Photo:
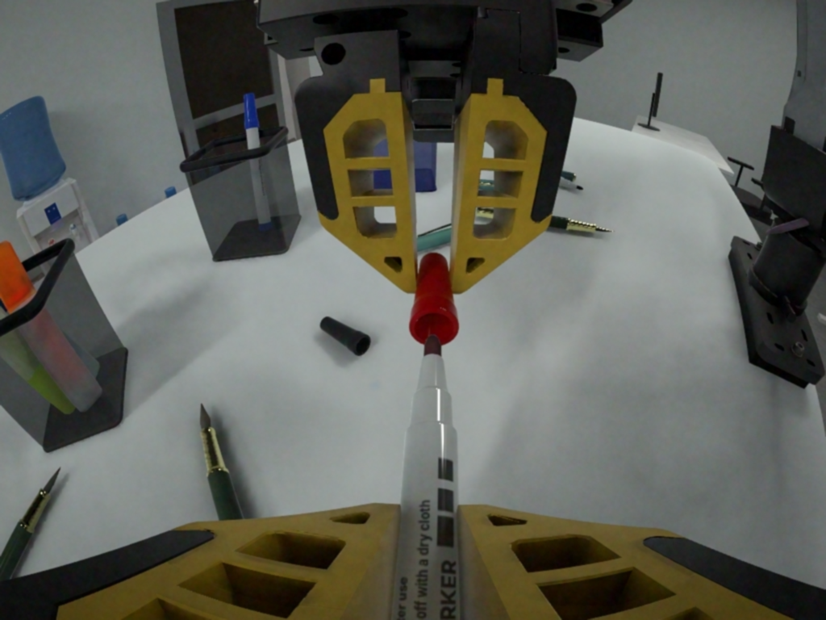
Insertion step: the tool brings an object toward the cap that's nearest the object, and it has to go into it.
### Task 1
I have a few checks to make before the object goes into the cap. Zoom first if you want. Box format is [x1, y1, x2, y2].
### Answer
[350, 270, 500, 420]
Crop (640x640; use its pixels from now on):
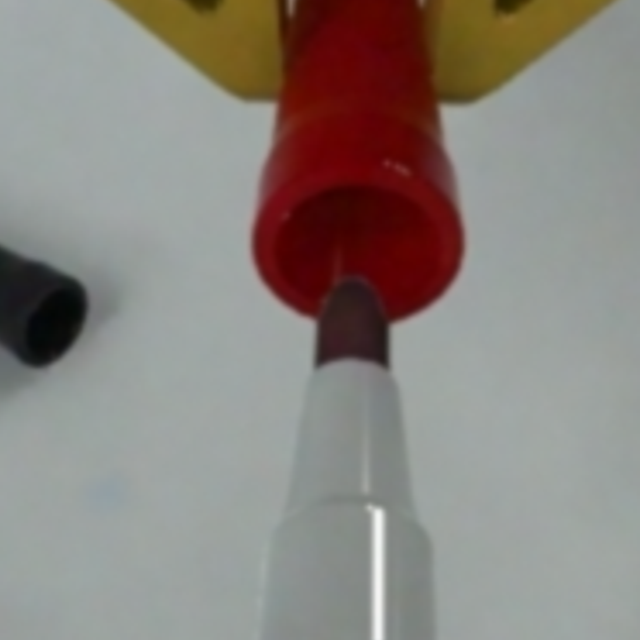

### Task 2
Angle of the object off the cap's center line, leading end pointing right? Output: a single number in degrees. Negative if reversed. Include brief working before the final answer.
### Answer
Leading end at (353, 280)
20 mm back along its center line: (349, 550)
If it were straight, that would be at (349, 528)
The difference has a component of 0.3 px left
At about 18.58 px/mm, that's 0.3 / 18.58 = 0.0 mm
Its back end leans asin(0.0 / 20) = 0° that way
Answer: 0

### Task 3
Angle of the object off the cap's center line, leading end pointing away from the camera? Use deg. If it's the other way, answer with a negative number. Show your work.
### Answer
If it were straight, the object would be seen about 42° from end-on
It's seen about 47° from end-on
Its back end leans 47 - 42 = 5° farther from the camera, so its leading end points closer to the camera
Answer: -5

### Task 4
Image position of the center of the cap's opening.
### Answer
(358, 252)

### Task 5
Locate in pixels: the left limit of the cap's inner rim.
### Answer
(276, 251)

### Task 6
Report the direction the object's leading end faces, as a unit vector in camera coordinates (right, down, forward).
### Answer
[0.05, -0.69, 0.72]

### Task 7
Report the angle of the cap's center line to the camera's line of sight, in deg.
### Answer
41 deg

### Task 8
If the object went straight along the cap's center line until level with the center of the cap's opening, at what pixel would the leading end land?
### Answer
(353, 245)
